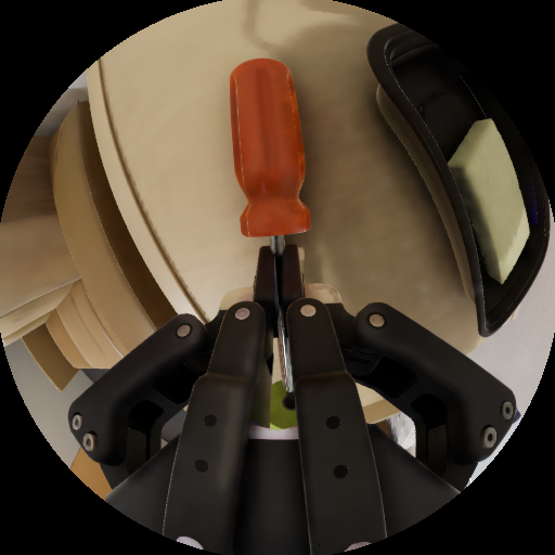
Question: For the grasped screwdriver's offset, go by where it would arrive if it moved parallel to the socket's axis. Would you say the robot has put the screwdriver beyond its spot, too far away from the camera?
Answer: Yes
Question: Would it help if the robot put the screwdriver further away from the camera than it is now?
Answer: No
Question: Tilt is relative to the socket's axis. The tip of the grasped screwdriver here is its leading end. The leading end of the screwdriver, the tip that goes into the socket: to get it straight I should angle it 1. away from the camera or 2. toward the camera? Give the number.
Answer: 1
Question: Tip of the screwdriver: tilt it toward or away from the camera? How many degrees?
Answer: Away, 8°
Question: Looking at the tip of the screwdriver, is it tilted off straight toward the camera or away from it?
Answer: Toward
